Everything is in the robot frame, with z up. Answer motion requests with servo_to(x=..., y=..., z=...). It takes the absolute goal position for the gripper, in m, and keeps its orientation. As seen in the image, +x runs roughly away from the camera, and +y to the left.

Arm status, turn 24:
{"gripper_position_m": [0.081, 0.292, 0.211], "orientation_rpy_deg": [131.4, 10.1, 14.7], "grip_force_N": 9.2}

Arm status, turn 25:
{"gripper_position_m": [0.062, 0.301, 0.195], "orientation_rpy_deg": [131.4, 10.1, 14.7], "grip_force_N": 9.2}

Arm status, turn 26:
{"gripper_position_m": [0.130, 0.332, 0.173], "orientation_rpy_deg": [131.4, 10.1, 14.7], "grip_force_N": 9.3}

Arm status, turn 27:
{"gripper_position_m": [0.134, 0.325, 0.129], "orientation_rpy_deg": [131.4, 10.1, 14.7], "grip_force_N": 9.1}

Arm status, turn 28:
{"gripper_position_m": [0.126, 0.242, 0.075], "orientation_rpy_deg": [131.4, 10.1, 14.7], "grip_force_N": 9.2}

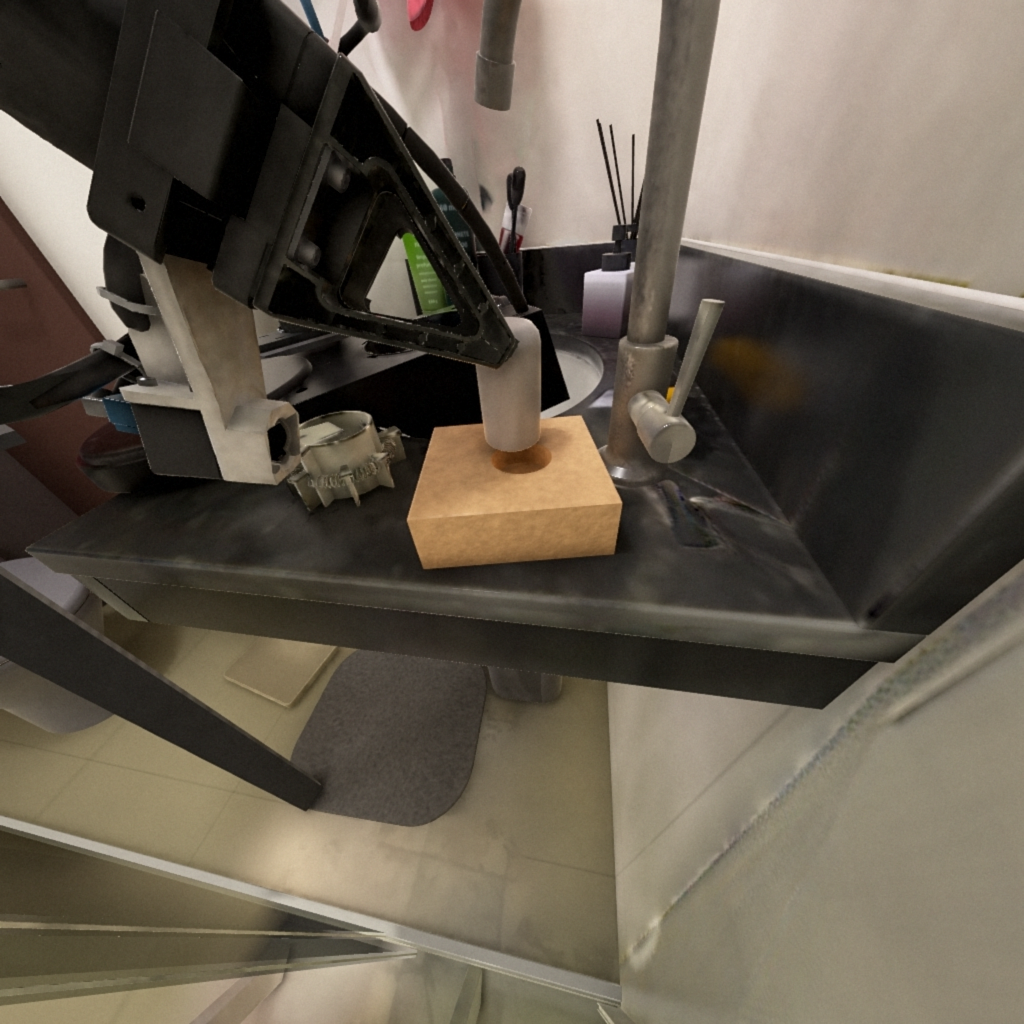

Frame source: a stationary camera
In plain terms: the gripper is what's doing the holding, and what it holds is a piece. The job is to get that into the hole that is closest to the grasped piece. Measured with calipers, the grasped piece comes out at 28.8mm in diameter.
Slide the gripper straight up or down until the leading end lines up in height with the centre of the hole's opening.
servo_to(x=0.126, y=0.242, z=0.072)
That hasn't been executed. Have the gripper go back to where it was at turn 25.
servo_to(x=0.062, y=0.301, z=0.195)
